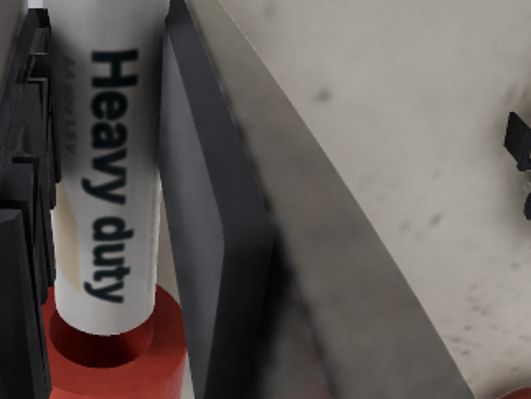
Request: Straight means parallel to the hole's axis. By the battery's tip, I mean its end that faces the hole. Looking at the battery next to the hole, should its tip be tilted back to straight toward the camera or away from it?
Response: Its tip should be tilted back away from the camera.

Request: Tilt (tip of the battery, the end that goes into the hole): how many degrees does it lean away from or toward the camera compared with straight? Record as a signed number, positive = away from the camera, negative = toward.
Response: -4°
